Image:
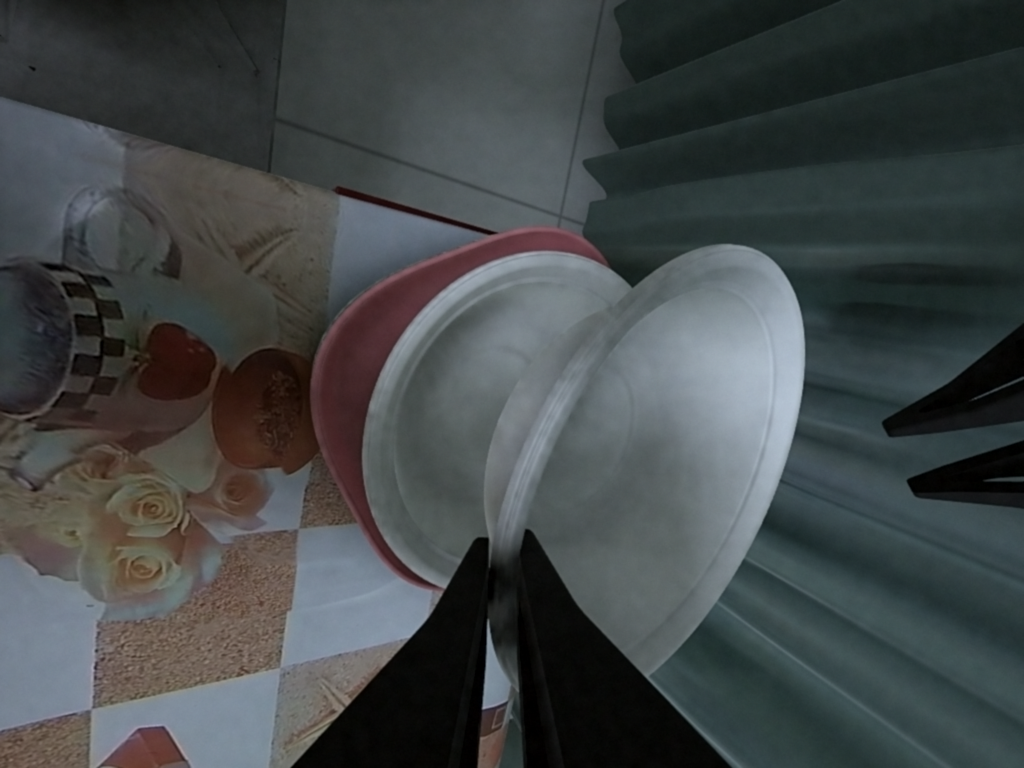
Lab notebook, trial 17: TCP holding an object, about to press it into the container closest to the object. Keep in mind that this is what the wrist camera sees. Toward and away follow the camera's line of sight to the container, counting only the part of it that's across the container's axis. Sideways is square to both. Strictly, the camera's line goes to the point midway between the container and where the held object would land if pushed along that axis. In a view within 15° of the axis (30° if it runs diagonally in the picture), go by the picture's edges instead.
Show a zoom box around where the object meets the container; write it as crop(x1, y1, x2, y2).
crop(320, 90, 890, 660)
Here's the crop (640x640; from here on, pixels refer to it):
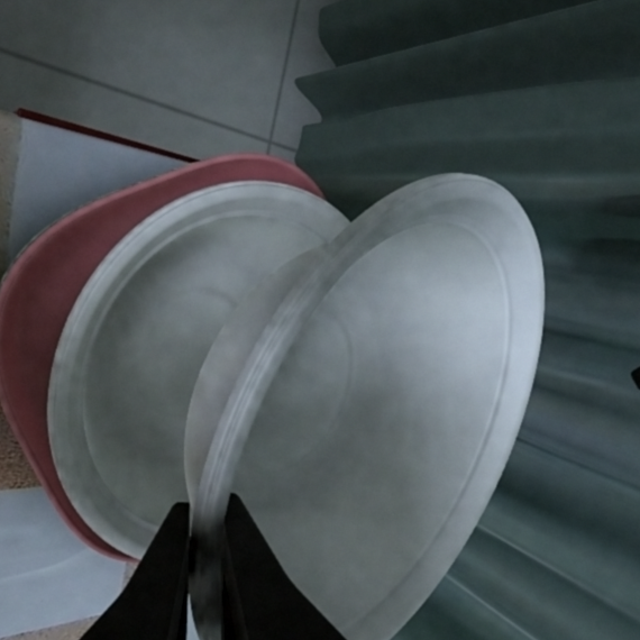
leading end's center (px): (292, 389)
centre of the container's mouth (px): (253, 388)
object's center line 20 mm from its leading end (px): (342, 415)
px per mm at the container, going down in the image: 2.9
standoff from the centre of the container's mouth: 17 mm
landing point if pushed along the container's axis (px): (259, 373)
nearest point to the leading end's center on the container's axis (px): (285, 406)
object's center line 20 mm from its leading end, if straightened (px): (336, 413)
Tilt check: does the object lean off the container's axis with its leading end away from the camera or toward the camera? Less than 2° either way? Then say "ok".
toward
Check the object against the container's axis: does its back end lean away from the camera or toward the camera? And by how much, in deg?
9° away
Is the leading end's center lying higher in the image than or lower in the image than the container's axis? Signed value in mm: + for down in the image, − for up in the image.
-6
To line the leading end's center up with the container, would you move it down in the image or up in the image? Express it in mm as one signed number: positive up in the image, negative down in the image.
-6
